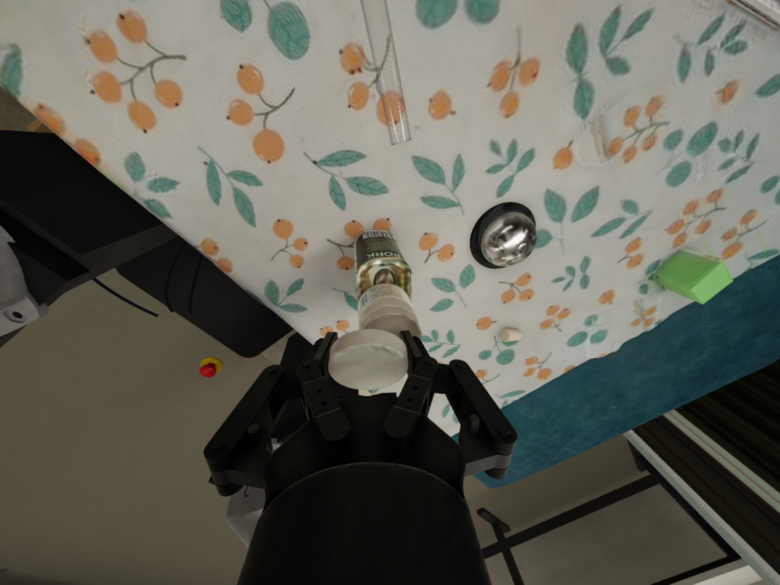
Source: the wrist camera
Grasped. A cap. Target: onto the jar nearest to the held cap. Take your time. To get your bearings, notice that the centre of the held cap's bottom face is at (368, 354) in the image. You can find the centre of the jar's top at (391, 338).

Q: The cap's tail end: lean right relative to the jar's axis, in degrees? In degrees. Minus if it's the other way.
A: -5
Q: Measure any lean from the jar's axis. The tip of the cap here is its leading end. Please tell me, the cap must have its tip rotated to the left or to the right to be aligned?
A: To the left.
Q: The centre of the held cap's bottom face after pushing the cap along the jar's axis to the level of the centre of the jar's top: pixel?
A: (367, 341)
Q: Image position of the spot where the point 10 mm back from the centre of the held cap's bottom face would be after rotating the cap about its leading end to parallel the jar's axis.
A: (369, 364)
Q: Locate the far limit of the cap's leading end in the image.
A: (373, 375)
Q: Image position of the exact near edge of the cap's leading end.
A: (362, 329)
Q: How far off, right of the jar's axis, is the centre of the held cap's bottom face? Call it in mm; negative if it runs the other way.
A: -18.4
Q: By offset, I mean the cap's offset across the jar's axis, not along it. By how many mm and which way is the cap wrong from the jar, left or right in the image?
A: 18.4 mm left
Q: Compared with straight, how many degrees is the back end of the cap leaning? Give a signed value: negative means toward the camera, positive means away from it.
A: +11°
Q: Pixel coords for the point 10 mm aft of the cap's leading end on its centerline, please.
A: (368, 366)
